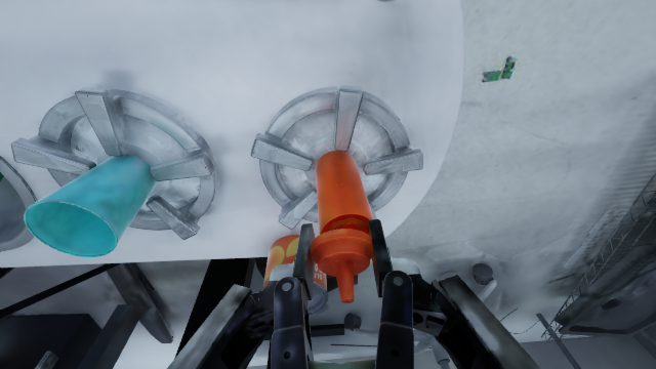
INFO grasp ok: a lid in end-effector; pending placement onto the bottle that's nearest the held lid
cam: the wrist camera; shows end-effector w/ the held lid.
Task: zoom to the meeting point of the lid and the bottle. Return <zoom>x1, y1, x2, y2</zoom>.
<zoom>260, 180, 410, 330</zoom>
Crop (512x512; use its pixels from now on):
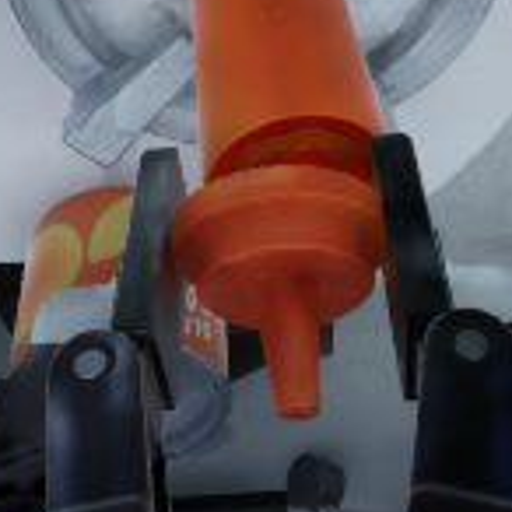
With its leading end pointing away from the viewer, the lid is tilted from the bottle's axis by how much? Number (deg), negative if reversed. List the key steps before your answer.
If it were straight, the lid would be seen about 48° from end-on
It's seen about 61° from end-on
Its tail end leans 61 - 48 = 13° away from the viewer, so its leading end points toward the viewer
So: -13
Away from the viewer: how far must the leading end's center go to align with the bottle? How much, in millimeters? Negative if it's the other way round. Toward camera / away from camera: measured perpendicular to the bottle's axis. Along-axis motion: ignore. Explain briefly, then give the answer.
Leading end at [280, 223], bottle at [304, 204]
Gap along the axis ≈ 8.7 mm
Pushed straight on, it lands at [275, 184]
Its miss has a component of 24.1 px toward the viewer
Scale that way ≈ 4.08 px/mm
Offset = 24.1 / 4.08 = 5.9 mm
So: 5.9
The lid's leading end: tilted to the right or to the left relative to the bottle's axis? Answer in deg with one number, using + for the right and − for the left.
4
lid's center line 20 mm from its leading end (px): [287, 344]
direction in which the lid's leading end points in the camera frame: [-0.02, -0.74, 0.67]
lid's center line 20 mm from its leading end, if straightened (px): [294, 327]
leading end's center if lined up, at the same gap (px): [311, 243]
